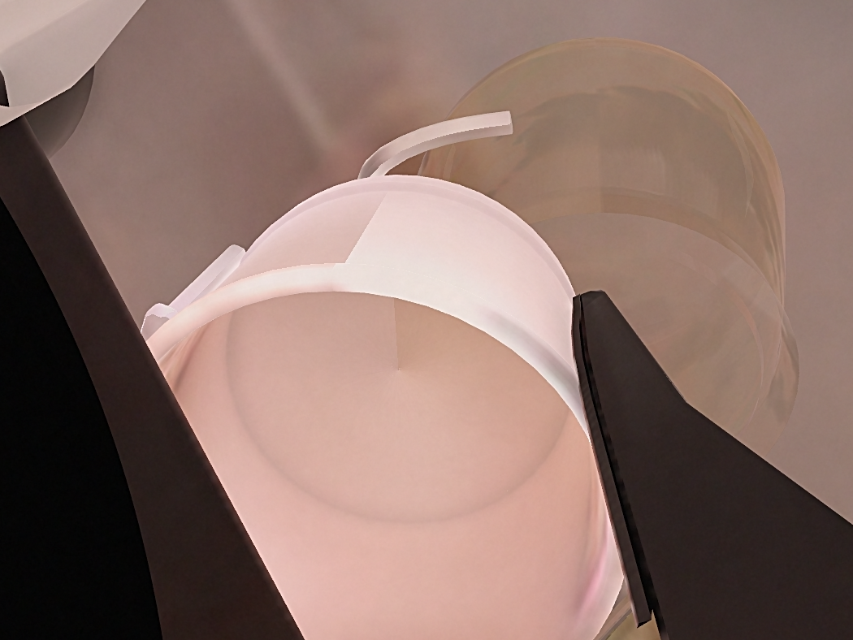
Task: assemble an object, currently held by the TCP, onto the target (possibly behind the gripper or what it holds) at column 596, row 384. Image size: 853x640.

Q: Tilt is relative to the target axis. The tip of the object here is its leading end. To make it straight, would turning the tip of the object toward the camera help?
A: Yes
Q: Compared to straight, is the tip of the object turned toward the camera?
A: No
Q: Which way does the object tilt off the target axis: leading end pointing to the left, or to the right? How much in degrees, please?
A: 3° left
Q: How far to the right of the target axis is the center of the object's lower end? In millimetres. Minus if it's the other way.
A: -36
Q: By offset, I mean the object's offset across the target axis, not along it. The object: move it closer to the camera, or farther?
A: Farther
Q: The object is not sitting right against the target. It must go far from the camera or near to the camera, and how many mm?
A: Far from the camera, by 10 mm.
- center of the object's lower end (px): (404, 348)
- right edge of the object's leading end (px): (582, 367)
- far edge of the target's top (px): (569, 521)
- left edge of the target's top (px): (408, 360)
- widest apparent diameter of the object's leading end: 354 px
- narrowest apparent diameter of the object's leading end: 320 px
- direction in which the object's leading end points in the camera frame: [0.10, -0.35, 0.93]
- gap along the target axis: 10 mm
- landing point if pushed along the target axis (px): (414, 317)
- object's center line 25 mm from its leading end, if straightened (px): (376, 439)
